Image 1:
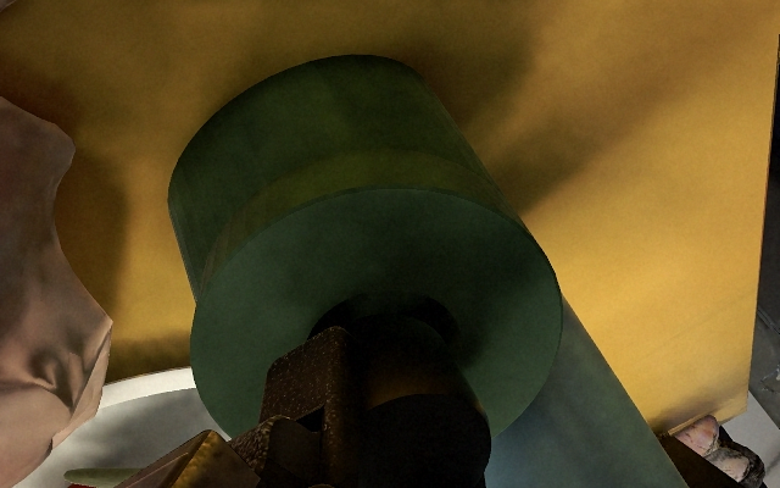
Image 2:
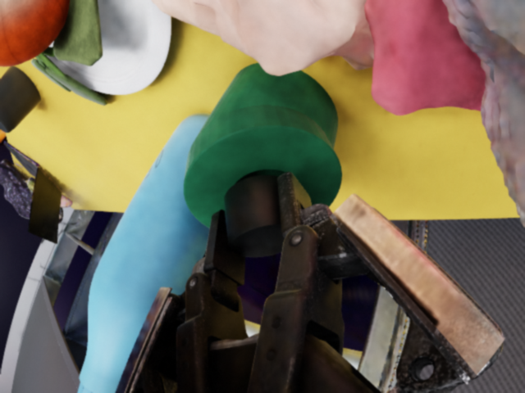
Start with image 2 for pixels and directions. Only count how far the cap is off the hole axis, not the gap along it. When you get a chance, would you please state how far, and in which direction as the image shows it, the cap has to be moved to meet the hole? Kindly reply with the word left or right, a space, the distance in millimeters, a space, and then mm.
right 3.7 mm
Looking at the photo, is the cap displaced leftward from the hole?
Yes
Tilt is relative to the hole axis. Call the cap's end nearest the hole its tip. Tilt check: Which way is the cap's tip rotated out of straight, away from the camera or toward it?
The tip is rotated 8° toward the camera.
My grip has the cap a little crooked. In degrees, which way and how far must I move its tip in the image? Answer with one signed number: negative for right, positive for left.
-3°
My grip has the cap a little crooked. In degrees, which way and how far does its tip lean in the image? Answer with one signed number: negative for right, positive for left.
3°
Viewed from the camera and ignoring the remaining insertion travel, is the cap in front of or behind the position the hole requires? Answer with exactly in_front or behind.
in_front
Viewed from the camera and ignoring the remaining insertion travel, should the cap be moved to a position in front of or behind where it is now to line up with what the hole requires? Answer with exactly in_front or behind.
behind
